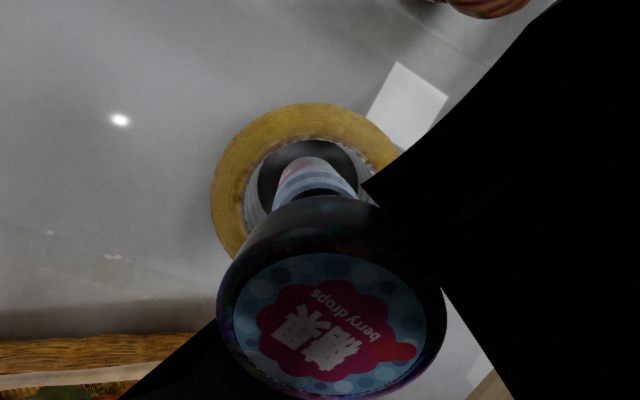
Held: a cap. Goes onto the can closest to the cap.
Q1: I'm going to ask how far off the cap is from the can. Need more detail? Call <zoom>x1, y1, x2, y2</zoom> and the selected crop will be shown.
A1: <zoom>160, 70, 490, 400</zoom>
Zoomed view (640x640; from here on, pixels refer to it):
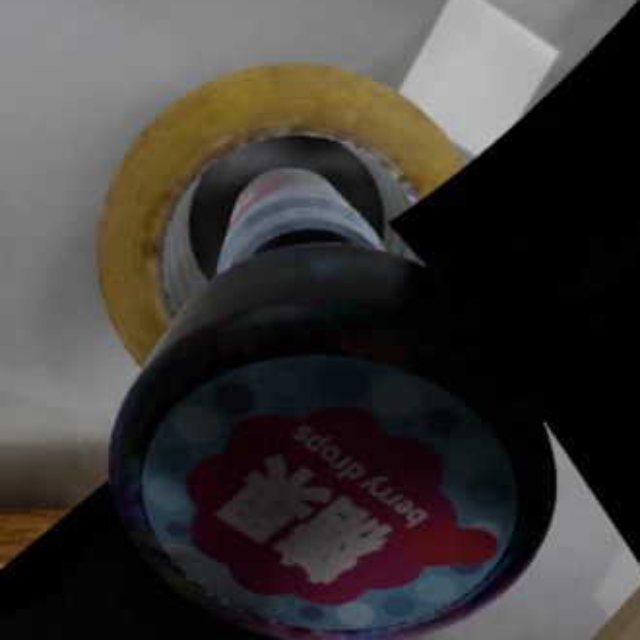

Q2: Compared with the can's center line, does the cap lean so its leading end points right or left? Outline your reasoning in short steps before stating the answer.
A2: Leading end at [329, 404]
10 mm back along its center line: [327, 459]
If it were straight, that would be at [340, 454]
The difference has a component of 14.8 px left
At about 8.24 px/mm, that's 14.8 / 8.24 = 1.8 mm
Its tail end leans asin(1.8 / 10) = 10° that way, so its leading end points right
Final answer: right

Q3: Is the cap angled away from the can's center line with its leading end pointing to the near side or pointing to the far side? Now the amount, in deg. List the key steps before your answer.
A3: Leading end at [329, 404]
10 mm back along its center line: [327, 459]
If it were straight, that would be at [340, 454]
The difference has a component of 2.6 px to the far side
At about 6.69 px/mm, that's 2.6 / 6.69 = 0.4 mm
Its tail end leans asin(0.4 / 10) = 2° that way, so its leading end points to the near side
Final answer: near side, 2°

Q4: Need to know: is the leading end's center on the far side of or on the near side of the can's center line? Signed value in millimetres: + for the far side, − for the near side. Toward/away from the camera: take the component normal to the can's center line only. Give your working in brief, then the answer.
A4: Leading end at [329, 404], can at [309, 305]
Gap along the axis ≈ 40.8 mm
Pushed straight on, it lands at [304, 294]
Its miss has a component of 12.0 px to the near side
Scale that way ≈ 4.06 px/mm
Offset = 12.0 / 4.06 = 3.0 mm
Final answer: -3.0

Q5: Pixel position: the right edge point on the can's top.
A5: [395, 284]

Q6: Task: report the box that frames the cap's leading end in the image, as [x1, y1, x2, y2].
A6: [158, 241, 509, 527]

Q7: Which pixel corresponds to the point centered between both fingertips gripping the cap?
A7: [345, 309]

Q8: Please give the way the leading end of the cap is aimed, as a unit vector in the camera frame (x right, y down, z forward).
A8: [0.07, -0.37, 0.93]

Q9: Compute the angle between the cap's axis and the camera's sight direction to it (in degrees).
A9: 40°
